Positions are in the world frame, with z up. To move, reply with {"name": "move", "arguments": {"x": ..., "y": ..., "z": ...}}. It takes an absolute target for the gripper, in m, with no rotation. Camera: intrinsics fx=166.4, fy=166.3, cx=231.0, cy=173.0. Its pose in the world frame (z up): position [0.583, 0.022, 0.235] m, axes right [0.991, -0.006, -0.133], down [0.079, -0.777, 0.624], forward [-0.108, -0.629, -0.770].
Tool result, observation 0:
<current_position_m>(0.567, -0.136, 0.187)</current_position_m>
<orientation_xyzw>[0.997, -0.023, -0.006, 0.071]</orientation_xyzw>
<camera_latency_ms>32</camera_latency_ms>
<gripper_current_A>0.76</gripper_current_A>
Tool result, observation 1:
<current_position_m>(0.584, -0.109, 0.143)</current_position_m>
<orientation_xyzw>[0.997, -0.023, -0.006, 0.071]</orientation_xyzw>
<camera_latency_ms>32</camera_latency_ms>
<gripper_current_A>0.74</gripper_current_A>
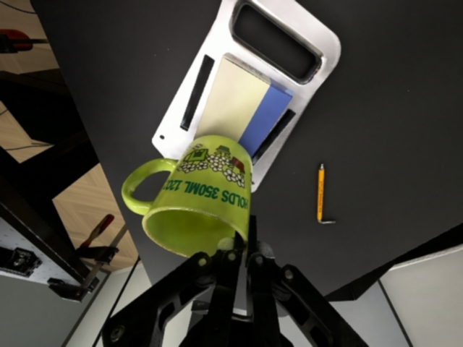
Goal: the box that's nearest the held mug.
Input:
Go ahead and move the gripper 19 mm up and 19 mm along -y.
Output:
{"name": "move", "arguments": {"x": 0.584, "y": -0.128, "z": 0.162}}
